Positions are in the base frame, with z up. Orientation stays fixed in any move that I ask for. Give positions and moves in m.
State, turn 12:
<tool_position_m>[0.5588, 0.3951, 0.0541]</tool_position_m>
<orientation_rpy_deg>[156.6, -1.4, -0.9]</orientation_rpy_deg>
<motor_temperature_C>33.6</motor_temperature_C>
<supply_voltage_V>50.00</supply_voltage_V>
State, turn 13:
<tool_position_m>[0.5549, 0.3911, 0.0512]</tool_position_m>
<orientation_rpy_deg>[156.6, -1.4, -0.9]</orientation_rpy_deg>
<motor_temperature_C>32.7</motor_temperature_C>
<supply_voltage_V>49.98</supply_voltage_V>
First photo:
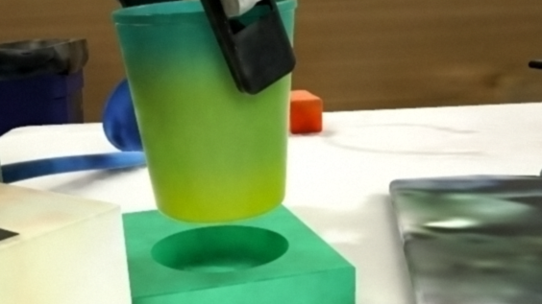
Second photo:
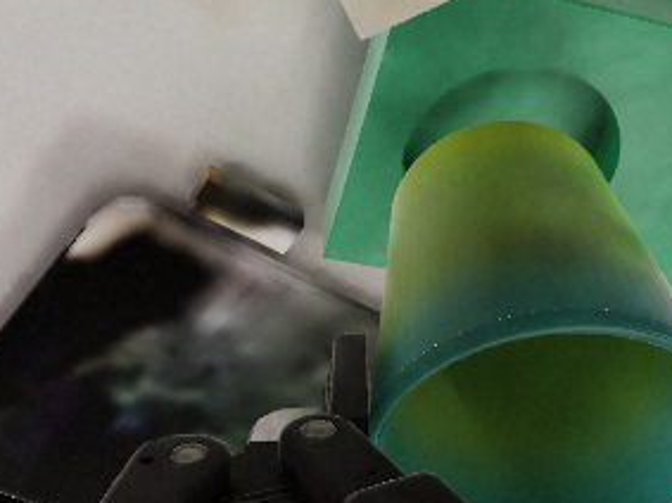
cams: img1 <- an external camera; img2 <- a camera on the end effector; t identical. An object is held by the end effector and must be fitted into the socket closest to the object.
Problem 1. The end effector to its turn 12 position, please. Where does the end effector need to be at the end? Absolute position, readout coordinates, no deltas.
[0.5588, 0.3951, 0.0541]
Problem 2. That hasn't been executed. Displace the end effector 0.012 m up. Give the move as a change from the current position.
[0.0000, 0.0000, 0.0120]
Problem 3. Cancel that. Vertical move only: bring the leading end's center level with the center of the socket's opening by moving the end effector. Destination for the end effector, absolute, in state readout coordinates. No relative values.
[0.5549, 0.3911, 0.0303]
